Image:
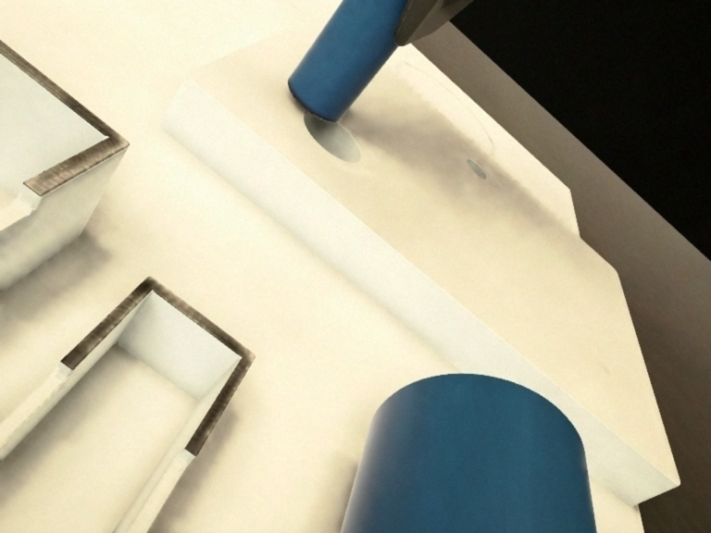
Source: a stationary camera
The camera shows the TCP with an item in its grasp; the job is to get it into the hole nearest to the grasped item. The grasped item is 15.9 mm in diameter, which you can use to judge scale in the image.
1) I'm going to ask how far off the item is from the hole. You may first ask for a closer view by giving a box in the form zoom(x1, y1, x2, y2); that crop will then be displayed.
zoom(190, 0, 440, 250)
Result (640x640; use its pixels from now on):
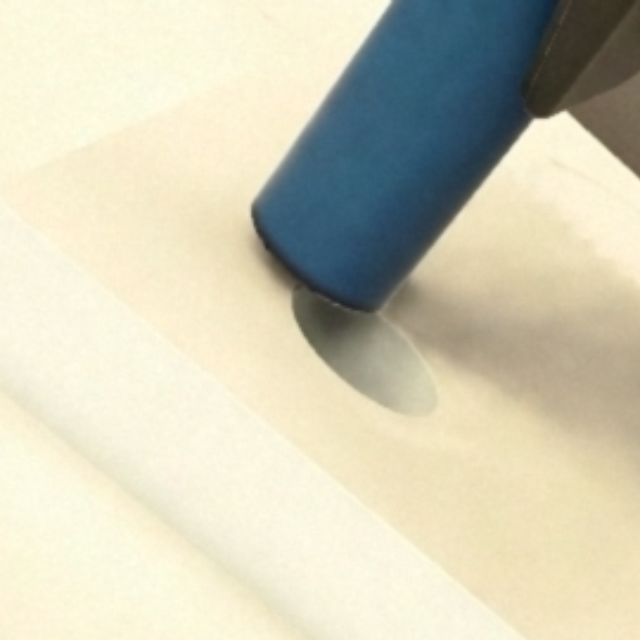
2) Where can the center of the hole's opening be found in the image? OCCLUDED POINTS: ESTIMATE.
(368, 349)
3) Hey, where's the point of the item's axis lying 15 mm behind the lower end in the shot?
(409, 133)
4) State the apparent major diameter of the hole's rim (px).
182
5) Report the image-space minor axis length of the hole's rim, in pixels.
72
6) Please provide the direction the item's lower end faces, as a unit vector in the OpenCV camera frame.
[-0.60, 0.59, 0.54]
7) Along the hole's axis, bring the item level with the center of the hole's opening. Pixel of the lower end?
(305, 273)
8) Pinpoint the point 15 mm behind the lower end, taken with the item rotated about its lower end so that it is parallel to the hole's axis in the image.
(410, 132)
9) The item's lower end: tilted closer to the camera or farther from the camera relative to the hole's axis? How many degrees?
1.0° farther
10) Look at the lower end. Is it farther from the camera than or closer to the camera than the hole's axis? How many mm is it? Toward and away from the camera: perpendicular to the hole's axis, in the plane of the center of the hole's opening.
4.2 mm farther
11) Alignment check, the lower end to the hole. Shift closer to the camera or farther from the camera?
closer
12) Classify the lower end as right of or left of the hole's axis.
left
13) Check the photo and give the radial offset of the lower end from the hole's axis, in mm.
10.1
